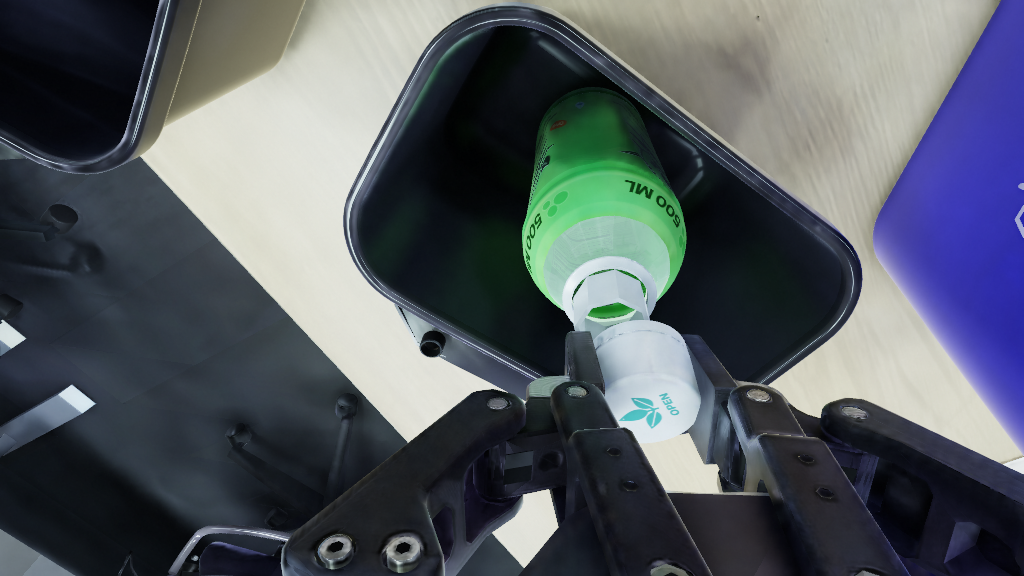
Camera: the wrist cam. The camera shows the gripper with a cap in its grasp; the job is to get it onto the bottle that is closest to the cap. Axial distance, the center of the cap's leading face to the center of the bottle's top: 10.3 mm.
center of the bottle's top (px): (613, 330)
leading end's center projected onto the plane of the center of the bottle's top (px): (631, 335)
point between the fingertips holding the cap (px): (630, 360)
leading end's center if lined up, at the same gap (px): (615, 351)

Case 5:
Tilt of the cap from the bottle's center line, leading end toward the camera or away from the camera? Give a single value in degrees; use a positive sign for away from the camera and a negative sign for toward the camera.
-7
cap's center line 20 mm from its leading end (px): (645, 409)
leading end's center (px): (635, 356)

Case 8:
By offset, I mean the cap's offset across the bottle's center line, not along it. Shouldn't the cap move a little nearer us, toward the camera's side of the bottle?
Yes

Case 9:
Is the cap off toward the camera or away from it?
away

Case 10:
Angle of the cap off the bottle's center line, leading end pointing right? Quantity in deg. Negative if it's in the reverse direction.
-1

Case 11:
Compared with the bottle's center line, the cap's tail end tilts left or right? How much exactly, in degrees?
right, 1 degree
